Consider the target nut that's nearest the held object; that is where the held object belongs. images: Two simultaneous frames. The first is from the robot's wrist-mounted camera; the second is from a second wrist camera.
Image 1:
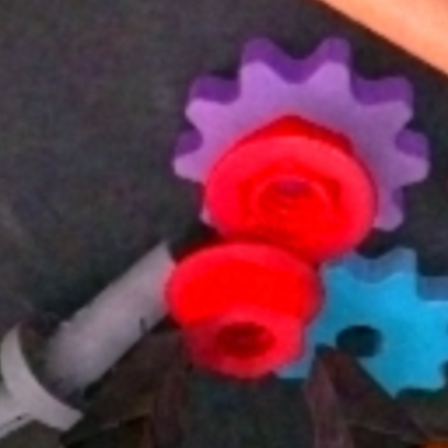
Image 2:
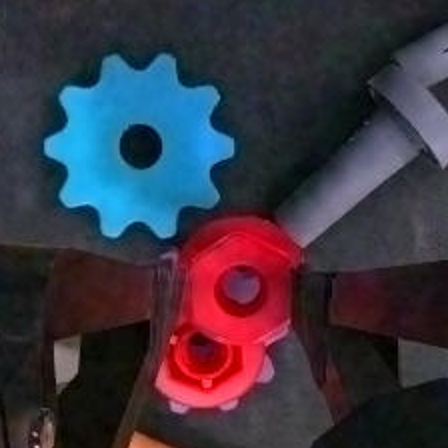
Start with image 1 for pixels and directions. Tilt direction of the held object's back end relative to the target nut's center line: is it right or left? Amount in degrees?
6° right

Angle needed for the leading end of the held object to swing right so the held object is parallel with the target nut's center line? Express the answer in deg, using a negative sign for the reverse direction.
6

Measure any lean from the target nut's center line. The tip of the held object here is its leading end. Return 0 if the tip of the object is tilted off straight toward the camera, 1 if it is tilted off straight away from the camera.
0

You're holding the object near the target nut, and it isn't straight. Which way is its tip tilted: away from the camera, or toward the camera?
toward

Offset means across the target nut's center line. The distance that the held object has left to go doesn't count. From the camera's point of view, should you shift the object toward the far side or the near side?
The near side

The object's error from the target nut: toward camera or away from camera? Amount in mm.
Away from camera, 23 mm.
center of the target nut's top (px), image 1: (290, 206)
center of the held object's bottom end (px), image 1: (244, 293)
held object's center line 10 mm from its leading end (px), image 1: (244, 330)
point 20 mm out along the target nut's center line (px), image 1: (282, 278)
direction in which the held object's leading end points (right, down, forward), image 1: [0.02, -0.76, 0.65]
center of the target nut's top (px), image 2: (204, 353)
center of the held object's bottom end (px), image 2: (240, 281)
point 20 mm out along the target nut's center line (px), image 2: (208, 383)
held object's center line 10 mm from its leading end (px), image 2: (240, 289)
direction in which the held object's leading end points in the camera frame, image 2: [0.04, -0.10, 0.99]
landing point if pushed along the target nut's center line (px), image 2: (238, 277)
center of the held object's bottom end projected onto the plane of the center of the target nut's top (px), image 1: (247, 278)

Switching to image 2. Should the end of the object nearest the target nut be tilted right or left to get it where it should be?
left

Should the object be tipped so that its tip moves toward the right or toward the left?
Its tip should move toward the left.

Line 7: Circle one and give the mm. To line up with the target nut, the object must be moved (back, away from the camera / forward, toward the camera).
Back, away from the camera, 19 mm

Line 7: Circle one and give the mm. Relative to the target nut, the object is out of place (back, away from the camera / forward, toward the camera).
Forward, toward the camera, 19 mm
